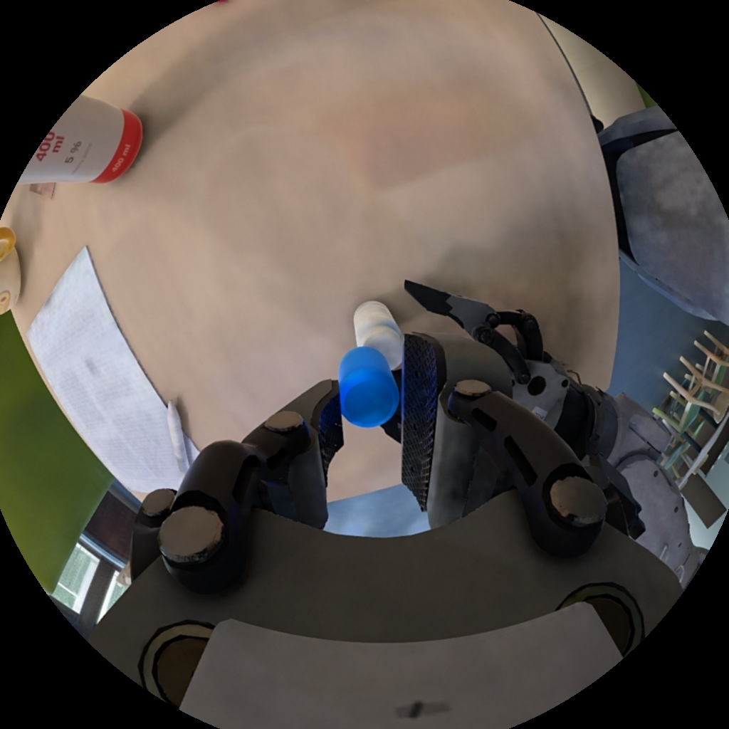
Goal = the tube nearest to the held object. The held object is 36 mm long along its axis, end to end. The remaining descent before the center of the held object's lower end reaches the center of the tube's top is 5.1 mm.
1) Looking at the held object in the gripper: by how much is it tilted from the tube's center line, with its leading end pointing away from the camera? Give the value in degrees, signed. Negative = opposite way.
+8
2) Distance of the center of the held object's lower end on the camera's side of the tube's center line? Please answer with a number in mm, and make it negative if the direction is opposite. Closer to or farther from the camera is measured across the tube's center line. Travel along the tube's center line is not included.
-3.5
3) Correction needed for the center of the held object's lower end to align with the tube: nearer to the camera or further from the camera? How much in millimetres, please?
3.5 mm nearer
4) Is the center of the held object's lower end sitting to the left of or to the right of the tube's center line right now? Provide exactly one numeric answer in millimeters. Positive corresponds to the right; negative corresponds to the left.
-11.8
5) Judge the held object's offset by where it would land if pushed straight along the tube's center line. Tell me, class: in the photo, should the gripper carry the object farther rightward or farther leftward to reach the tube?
It should carry it farther rightward.
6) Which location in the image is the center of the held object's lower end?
[363, 370]
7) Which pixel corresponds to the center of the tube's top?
[384, 354]
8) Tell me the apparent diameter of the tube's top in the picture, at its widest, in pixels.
43
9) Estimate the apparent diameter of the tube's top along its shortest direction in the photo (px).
39
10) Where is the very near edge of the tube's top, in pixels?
[379, 334]
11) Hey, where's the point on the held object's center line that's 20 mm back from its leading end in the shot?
[366, 386]
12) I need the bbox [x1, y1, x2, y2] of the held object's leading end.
[338, 346, 388, 392]
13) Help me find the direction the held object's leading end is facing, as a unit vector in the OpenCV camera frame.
[-0.05, -0.32, 0.95]
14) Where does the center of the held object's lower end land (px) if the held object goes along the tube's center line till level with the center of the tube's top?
[363, 365]
